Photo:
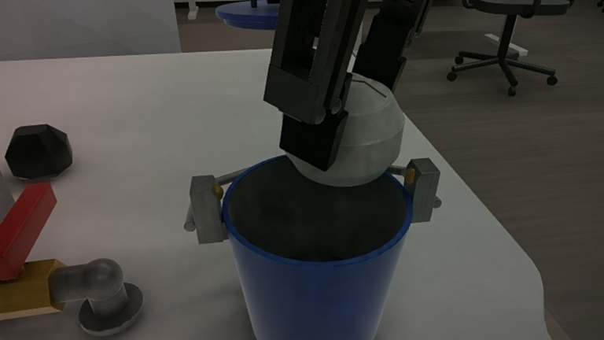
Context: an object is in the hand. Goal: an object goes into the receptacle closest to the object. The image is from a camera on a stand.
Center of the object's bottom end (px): [340, 159]
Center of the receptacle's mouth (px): [316, 197]
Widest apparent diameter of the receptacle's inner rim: 180 px
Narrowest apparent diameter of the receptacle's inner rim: 108 px
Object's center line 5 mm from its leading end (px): [340, 149]
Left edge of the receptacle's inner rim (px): [229, 194]
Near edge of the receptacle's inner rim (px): [311, 262]
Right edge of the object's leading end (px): [387, 161]
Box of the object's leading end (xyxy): [293, 135, 387, 188]
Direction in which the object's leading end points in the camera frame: [0.00, 0.81, 0.58]
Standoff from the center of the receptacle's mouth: 1.4 mm
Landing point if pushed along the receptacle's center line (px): [339, 162]
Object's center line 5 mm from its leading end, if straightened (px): [340, 148]
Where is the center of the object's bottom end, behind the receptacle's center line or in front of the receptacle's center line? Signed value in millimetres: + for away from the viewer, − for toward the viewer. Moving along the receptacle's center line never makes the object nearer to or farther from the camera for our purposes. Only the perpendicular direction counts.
24.2
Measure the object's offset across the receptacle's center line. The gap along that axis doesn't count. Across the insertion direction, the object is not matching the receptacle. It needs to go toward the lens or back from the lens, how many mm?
Toward the lens, 24.2 mm.
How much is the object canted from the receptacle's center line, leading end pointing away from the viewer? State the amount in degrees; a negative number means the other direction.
3
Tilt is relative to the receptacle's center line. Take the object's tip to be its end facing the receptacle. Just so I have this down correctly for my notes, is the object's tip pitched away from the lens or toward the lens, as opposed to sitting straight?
Away
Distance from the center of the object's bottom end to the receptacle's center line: 25.5 mm
